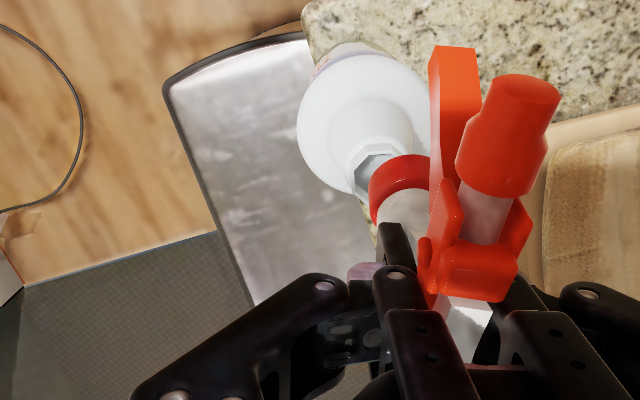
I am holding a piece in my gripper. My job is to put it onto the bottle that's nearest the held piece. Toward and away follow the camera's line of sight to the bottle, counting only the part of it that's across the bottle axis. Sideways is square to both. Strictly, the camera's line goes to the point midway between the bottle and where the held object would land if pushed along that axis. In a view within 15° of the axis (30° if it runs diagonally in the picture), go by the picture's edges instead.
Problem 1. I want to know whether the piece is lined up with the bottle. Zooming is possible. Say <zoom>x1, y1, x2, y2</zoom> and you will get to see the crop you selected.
<zoom>320, 100, 550, 330</zoom>
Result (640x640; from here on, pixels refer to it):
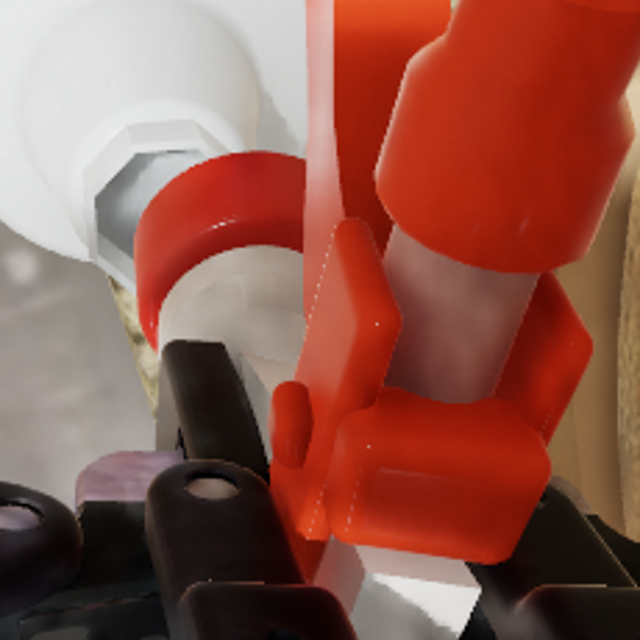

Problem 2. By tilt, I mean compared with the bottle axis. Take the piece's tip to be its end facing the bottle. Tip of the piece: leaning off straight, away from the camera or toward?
Toward

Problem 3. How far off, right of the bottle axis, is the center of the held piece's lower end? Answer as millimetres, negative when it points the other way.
10

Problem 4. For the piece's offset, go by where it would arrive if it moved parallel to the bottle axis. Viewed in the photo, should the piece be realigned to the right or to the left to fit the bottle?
Left

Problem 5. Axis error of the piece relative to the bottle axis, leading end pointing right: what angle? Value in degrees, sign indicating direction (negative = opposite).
6

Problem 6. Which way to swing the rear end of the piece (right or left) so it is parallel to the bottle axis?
right
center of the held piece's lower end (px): [246, 246]
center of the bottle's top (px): [169, 220]
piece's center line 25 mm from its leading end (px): [266, 358]
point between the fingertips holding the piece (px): [271, 415]
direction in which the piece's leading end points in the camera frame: [0.04, -0.61, 0.79]
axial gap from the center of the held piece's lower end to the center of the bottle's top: 13 mm
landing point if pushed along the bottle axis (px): [234, 215]
